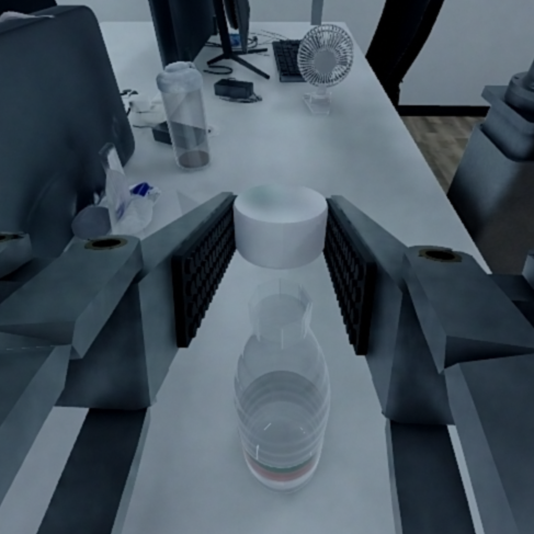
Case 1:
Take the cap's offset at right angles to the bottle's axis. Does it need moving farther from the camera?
No.

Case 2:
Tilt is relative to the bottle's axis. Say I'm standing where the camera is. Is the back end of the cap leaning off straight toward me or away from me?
Away

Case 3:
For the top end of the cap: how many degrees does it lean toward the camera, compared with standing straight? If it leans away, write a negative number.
-11°
